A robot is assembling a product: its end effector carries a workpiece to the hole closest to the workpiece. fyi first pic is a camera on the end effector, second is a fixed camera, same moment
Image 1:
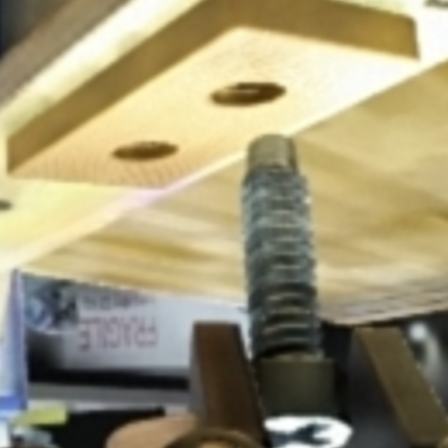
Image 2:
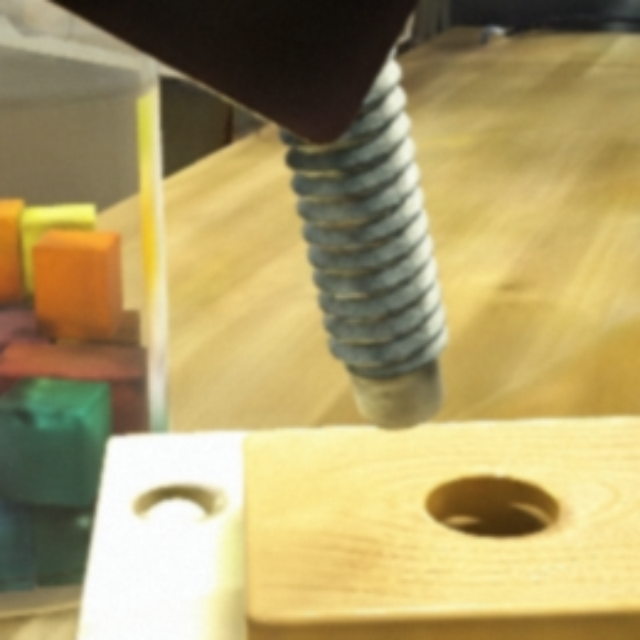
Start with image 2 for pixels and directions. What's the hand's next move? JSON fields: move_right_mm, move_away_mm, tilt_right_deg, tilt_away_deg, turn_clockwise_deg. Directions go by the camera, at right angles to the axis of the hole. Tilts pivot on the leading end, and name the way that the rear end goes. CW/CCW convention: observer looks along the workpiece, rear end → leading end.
{"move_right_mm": 8.9, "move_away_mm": 5.2, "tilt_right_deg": 10, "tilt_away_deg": 12, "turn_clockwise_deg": 0}
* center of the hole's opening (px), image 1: (248, 95)
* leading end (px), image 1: (270, 144)
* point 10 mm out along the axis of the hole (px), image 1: (254, 148)
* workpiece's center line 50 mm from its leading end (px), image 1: (291, 432)
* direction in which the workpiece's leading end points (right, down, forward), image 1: [0.00, -0.90, 0.44]
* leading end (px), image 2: (403, 407)
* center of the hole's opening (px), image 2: (492, 503)
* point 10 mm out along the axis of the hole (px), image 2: (494, 412)
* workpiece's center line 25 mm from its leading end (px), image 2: (354, 176)
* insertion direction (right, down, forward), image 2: [0.01, 0.97, 0.26]
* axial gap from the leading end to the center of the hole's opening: 12 mm
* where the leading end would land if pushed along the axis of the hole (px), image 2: (402, 524)
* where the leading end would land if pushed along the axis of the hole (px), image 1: (263, 74)
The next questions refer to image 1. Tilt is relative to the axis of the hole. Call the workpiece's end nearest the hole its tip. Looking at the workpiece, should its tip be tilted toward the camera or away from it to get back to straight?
toward
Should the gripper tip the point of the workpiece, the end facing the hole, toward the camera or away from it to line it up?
Toward the camera
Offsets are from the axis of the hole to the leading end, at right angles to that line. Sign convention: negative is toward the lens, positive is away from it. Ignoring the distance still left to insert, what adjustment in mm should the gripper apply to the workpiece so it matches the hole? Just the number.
10
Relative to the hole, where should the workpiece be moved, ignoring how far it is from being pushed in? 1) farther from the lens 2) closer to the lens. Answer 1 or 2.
1
